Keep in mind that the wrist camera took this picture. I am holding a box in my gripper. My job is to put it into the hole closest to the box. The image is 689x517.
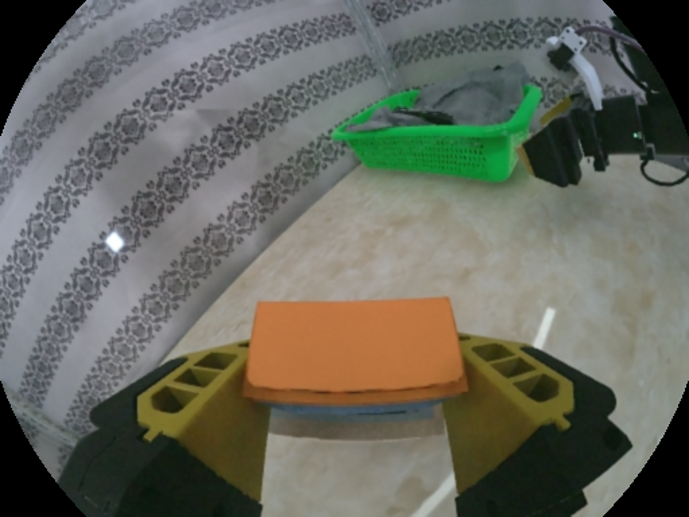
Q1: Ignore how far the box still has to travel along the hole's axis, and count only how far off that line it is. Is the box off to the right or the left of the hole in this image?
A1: The right

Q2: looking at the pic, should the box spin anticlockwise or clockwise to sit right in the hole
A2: clockwise

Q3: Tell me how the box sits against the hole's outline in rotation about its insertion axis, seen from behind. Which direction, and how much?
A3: Counterclockwise, 2 degrees

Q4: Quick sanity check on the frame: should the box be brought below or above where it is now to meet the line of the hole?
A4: Above

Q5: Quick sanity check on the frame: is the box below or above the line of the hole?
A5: Below

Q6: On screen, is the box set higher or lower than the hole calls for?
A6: lower
